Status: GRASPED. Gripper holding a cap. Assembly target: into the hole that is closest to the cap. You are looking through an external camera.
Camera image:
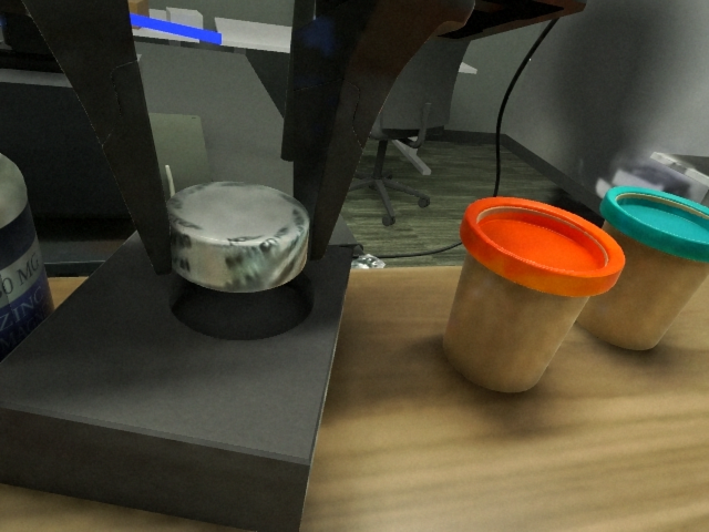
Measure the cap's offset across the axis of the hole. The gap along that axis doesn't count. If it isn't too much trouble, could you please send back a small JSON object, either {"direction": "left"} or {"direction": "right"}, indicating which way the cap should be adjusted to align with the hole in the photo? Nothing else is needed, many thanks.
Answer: {"direction": "right"}
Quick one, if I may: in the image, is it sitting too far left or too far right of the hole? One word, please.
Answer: left
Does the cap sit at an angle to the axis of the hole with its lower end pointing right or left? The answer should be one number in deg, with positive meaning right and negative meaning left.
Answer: -1
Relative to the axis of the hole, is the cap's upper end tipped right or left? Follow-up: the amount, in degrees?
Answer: right, 1°
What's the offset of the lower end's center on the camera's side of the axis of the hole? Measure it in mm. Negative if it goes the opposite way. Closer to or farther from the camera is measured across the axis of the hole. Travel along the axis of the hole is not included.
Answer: -2.2
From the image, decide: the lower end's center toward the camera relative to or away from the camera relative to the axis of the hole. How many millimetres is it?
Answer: away, 2.2 mm
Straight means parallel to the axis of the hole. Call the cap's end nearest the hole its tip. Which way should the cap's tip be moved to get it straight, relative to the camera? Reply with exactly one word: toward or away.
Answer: away
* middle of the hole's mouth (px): [243, 290]
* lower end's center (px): [238, 258]
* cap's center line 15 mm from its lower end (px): [240, 212]
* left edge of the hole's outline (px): [167, 289]
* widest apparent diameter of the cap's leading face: 134 px
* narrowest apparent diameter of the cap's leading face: 69 px
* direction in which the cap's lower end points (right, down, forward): [-0.16, 0.84, 0.51]
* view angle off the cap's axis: 59°
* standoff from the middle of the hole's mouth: 10.3 mm
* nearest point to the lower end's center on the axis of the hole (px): [244, 262]
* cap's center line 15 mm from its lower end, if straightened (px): [239, 212]
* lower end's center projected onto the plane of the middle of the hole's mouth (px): [237, 286]
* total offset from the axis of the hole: 2.8 mm
